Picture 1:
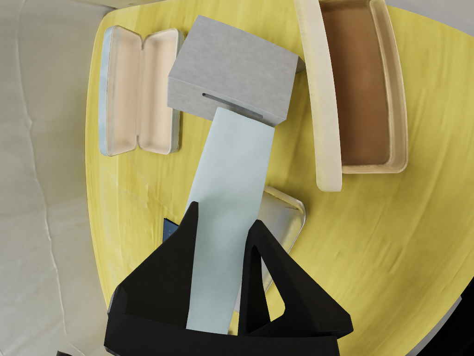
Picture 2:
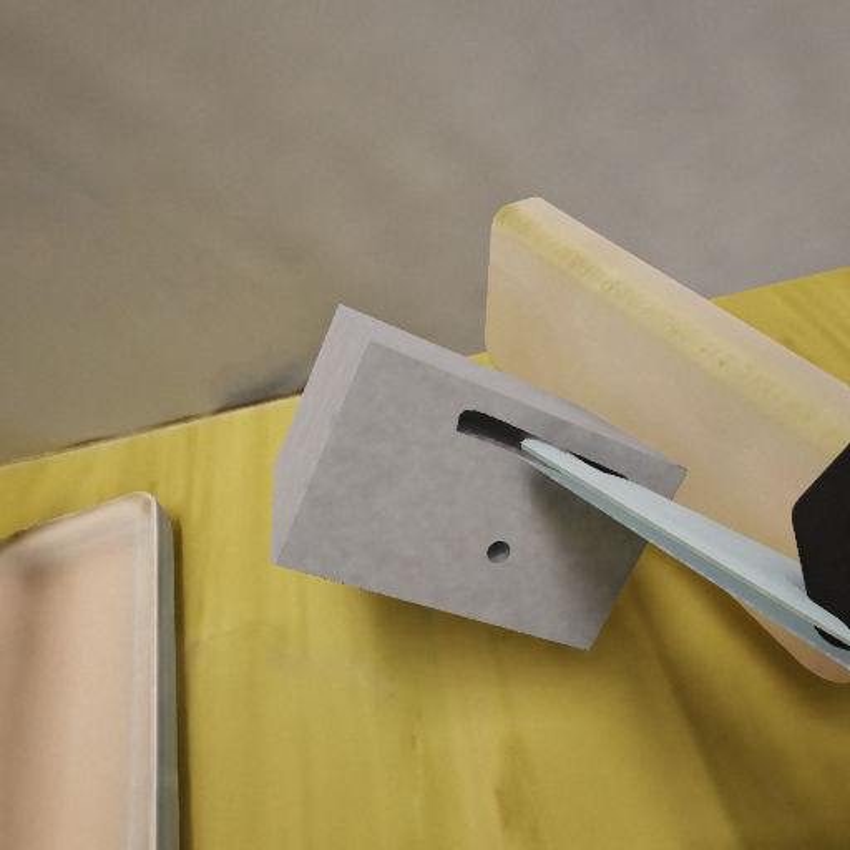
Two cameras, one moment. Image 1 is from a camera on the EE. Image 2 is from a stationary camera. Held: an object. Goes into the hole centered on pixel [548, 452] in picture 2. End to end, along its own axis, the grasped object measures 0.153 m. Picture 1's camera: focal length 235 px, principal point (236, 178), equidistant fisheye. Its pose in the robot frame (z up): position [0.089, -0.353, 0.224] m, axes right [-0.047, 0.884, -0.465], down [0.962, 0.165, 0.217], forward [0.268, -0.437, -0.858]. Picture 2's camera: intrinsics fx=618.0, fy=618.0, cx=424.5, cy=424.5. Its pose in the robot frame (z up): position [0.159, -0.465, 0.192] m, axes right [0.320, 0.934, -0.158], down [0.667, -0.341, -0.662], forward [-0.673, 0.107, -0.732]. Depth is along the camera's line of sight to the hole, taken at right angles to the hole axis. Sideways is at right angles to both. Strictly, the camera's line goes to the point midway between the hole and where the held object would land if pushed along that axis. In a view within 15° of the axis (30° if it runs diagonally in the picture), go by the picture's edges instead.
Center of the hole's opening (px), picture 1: (233, 105)
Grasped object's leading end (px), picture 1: (247, 117)
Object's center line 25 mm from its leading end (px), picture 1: (239, 152)
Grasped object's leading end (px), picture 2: (602, 477)
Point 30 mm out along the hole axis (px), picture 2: (619, 511)
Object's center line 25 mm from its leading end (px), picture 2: (677, 517)
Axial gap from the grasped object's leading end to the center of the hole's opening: 5.2 mm
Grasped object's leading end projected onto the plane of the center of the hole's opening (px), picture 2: (591, 468)
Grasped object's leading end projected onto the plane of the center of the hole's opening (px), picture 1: (249, 111)
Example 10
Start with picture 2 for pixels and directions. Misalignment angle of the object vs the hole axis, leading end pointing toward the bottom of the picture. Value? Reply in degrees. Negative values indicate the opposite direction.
5
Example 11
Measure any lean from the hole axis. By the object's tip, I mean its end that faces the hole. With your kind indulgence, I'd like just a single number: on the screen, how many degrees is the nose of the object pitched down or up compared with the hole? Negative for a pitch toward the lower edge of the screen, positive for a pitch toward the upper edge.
-5°
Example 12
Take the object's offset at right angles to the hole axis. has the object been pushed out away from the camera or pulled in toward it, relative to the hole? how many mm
pushed out away from the camera, 10.8 mm
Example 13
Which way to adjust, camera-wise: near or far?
Near.
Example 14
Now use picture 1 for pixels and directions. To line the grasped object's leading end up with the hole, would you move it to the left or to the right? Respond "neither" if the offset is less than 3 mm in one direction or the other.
Left
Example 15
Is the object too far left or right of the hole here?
right
